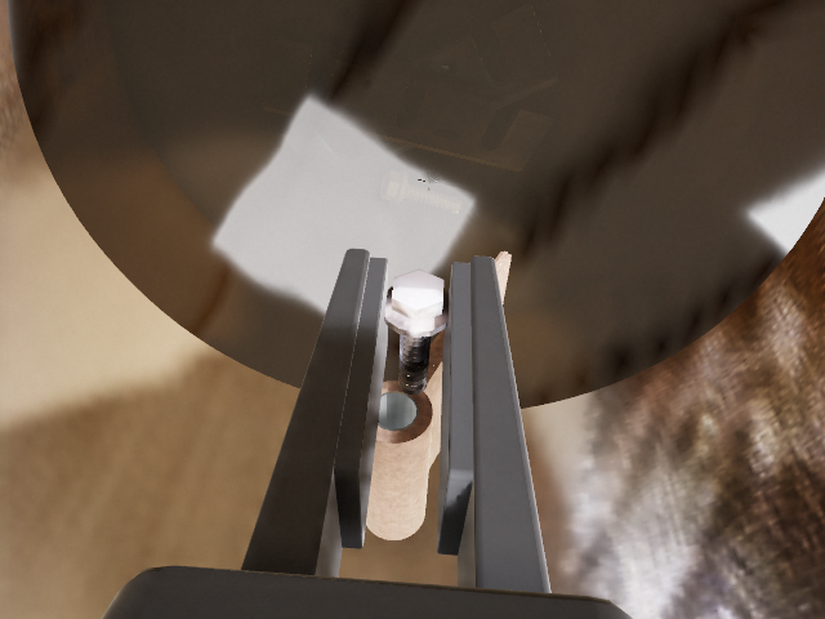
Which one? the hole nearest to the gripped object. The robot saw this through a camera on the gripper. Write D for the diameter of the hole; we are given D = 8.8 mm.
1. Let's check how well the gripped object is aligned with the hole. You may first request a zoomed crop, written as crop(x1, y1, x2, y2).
crop(320, 270, 530, 480)
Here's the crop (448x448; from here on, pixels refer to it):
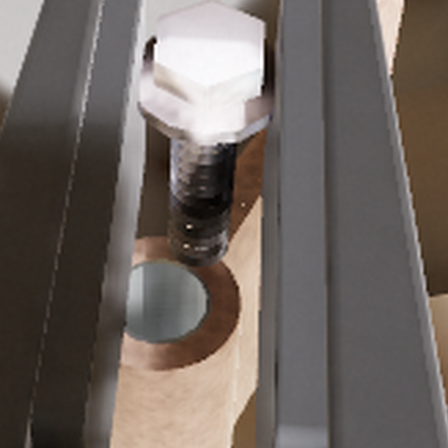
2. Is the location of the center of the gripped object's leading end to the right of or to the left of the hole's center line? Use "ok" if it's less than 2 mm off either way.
Right
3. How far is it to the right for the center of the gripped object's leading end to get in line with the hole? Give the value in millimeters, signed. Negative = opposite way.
-3.5
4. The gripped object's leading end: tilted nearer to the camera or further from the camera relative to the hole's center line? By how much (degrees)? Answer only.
Further, 3°
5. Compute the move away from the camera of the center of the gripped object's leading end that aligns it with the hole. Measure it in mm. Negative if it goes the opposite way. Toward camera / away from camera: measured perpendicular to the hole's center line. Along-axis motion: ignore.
-4.5
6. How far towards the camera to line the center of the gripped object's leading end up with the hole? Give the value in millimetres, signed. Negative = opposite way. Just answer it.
4.5
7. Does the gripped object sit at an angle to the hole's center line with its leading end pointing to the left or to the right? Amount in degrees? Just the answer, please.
0°
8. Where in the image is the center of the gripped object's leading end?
(198, 247)
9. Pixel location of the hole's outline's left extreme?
(112, 299)
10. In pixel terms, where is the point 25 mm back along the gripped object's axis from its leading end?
(208, 63)
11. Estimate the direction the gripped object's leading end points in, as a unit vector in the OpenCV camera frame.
[-0.03, 0.68, 0.73]
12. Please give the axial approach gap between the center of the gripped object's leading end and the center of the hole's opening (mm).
2.3 mm
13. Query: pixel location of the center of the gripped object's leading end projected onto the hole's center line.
(160, 285)
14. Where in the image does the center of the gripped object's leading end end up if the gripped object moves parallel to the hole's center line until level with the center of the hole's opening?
(197, 262)
